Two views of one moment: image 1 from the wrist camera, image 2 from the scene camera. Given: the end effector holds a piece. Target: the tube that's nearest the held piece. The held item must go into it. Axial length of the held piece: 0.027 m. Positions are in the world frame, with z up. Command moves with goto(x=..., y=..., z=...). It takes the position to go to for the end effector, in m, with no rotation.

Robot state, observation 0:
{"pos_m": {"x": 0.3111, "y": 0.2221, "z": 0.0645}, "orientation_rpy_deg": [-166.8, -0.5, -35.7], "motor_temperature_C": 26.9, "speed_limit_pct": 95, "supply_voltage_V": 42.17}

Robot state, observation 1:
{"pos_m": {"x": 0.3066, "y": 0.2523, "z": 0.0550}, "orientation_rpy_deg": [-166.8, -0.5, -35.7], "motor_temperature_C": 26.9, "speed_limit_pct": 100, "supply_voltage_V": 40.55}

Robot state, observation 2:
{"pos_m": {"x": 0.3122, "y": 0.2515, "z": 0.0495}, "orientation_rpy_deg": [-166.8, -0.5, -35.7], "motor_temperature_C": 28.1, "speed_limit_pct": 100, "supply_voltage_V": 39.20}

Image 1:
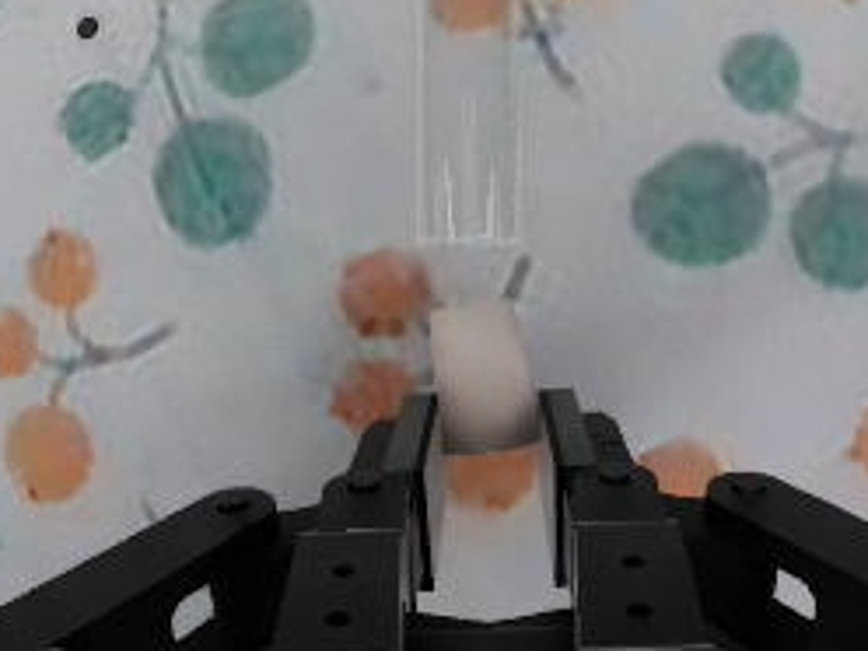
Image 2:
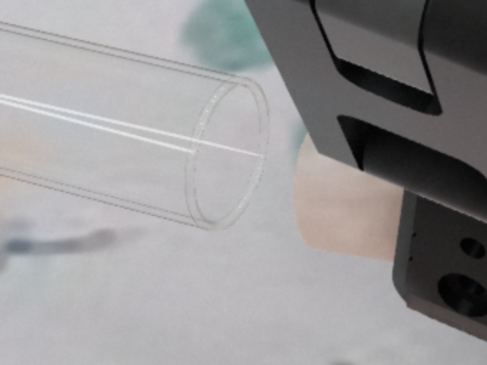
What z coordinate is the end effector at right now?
0.0495

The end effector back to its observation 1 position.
goto(x=0.3066, y=0.2523, z=0.0550)
